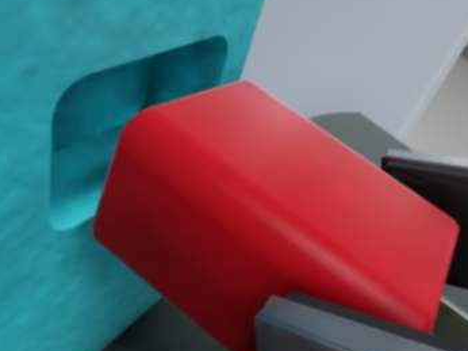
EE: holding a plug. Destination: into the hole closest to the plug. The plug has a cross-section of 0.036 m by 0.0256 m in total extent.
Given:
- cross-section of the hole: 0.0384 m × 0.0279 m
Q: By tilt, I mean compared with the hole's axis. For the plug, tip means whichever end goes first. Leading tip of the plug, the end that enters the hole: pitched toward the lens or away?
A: Toward the lens
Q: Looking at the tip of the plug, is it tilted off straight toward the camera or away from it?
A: Toward
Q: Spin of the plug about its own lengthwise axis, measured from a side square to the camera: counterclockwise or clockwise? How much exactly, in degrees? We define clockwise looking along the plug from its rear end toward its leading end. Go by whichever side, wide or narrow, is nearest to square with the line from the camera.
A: counterclockwise, 36°
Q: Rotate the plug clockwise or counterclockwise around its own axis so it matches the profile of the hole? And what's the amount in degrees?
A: counterclockwise, 7°
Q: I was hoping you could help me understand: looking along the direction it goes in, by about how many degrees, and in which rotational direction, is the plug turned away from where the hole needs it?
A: 7° clockwise
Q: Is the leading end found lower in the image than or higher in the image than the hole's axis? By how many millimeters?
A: lower, 0.4 mm
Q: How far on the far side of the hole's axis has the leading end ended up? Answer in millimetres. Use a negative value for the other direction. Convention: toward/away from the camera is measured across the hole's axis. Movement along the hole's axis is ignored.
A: 4.4
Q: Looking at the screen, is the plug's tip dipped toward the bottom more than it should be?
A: No
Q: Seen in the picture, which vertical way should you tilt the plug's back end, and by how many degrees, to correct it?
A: Up, 2°
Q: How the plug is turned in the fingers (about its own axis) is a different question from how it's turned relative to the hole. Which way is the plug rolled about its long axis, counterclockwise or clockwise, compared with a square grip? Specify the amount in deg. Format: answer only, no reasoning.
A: clockwise, 7°
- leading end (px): (174, 150)
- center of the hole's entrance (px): (147, 128)
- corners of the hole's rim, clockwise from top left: (52, 85), (234, 30), (199, 152), (48, 242)
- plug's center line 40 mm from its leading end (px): (366, 295)
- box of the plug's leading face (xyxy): [80, 72, 252, 243]
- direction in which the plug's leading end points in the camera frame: [-0.79, -0.59, 0.20]
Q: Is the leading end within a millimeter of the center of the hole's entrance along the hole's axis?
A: no
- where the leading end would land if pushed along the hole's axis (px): (157, 137)
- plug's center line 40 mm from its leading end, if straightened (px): (373, 286)
